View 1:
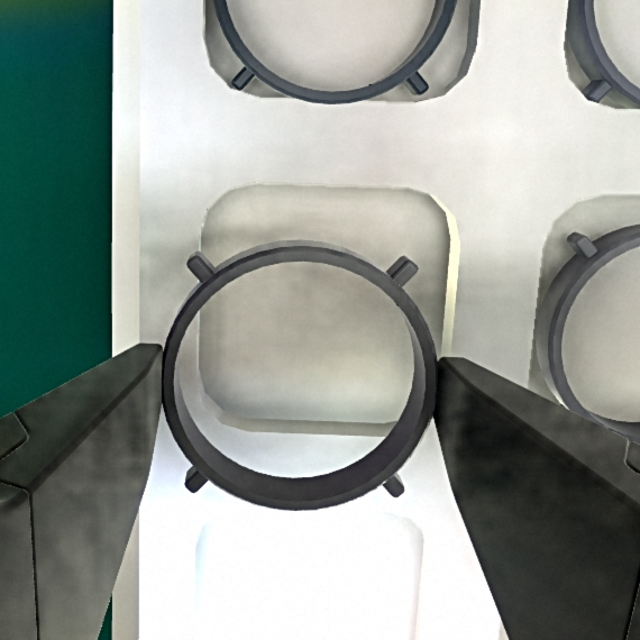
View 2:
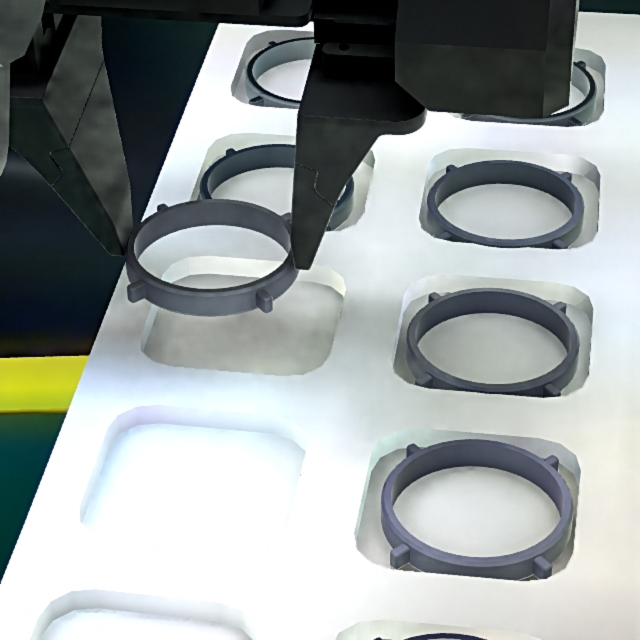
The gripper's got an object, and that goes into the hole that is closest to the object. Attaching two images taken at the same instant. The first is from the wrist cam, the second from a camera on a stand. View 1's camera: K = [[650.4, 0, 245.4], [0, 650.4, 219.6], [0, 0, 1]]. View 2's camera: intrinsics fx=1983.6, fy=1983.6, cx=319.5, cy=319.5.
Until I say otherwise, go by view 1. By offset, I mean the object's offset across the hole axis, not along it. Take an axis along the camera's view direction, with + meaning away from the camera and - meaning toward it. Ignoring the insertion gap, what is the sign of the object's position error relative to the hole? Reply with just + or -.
+
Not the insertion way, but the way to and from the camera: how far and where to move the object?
2.4 mm closer to the camera
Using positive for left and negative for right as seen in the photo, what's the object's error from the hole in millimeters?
+8.1 mm
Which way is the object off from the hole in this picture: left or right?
left
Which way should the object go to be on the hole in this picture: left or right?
right
